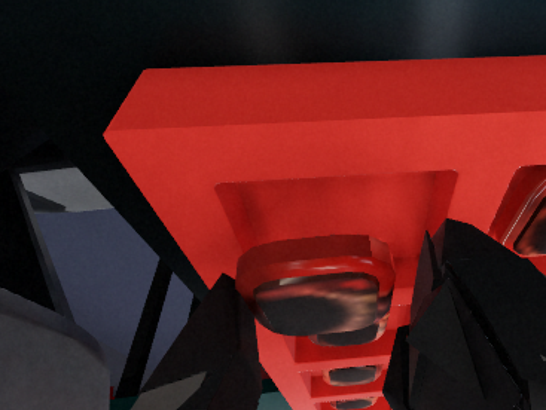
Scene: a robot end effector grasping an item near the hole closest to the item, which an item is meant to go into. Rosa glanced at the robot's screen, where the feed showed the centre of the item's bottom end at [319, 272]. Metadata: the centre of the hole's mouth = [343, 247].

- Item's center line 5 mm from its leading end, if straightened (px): [320, 291]
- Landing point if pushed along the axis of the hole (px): [318, 242]
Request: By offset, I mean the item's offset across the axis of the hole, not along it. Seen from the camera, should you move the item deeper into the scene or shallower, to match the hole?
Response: Deeper
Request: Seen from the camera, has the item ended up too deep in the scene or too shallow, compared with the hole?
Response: Too shallow
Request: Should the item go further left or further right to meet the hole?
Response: right
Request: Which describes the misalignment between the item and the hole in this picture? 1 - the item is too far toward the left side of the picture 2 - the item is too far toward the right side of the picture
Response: 1
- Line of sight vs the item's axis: 63.8°
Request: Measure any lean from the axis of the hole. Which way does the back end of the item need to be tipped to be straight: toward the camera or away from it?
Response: The back end needs to be tipped toward the camera.
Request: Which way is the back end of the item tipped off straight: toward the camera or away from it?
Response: The back end is tipped away from the camera.
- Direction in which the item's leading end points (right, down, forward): [-0.10, -0.79, 0.61]
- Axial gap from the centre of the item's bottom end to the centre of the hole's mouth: 9 mm
